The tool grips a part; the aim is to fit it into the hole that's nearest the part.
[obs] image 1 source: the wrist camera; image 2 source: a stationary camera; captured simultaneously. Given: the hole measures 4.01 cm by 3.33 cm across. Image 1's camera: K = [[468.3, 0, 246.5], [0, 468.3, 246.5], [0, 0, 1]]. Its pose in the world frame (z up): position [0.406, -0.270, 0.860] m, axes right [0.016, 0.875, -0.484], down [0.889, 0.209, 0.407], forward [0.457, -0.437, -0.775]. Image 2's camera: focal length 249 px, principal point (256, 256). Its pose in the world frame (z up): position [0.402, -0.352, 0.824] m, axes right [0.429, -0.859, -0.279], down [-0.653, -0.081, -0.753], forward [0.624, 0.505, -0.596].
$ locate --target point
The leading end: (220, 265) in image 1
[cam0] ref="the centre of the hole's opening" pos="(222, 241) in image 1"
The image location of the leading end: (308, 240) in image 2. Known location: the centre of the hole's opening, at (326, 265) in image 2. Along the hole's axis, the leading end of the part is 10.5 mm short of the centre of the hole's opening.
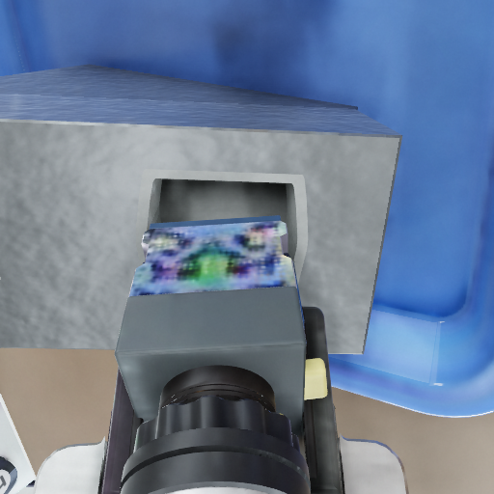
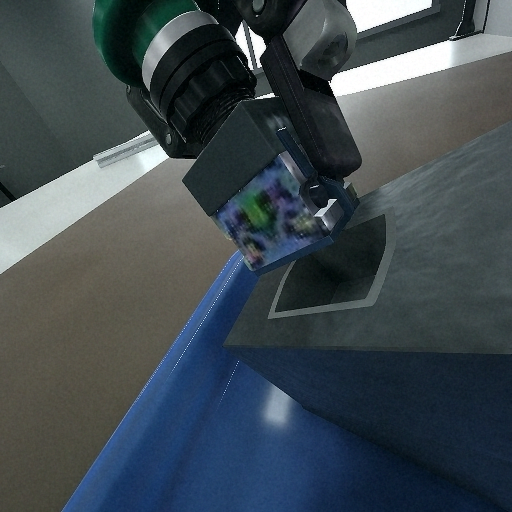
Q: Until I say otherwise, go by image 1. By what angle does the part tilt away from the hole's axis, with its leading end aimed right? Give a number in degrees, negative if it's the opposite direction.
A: -1

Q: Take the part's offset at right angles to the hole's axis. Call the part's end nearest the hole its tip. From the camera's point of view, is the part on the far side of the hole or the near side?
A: The far side

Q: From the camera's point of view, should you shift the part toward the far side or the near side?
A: The near side

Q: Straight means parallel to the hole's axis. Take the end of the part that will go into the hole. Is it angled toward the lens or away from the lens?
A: Toward the lens

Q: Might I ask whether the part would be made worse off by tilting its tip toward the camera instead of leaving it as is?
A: Yes

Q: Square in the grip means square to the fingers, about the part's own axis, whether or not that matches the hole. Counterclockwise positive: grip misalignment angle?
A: +4°

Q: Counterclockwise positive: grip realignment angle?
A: -4°

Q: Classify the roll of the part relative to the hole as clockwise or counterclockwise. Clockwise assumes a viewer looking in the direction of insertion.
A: Counterclockwise

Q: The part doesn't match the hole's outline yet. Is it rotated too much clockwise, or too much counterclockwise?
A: It's rotated too much counterclockwise.

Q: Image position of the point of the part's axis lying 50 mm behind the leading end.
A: (216, 461)

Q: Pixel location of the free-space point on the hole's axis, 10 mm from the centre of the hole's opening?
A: (221, 257)

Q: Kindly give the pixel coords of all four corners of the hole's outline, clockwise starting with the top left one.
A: (143, 178), (302, 183), (291, 297), (148, 294)

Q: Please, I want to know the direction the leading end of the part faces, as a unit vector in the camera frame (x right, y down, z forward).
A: [-0.03, -0.61, 0.79]

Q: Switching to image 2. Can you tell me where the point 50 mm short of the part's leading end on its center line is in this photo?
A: (214, 104)

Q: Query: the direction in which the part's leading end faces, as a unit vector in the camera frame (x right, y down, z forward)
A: [0.59, 0.80, 0.14]

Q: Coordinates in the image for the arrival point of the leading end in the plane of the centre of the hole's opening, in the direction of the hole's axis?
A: (328, 261)

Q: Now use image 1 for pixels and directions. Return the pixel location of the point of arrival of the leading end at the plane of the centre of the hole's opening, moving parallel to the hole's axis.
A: (221, 248)
